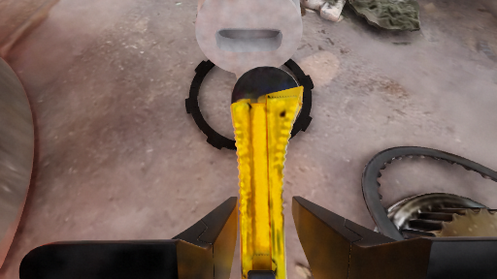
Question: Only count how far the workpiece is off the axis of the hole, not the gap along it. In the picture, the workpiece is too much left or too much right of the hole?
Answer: Too much right
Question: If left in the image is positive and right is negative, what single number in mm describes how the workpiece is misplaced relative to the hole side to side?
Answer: -10 mm
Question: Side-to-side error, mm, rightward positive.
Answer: 10 mm
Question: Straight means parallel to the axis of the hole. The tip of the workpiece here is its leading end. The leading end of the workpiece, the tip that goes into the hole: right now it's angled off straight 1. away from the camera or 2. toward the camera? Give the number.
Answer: 2
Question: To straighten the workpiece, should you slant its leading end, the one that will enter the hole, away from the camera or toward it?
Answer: away
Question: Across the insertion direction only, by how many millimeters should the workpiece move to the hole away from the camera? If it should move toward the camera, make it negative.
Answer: -2 mm
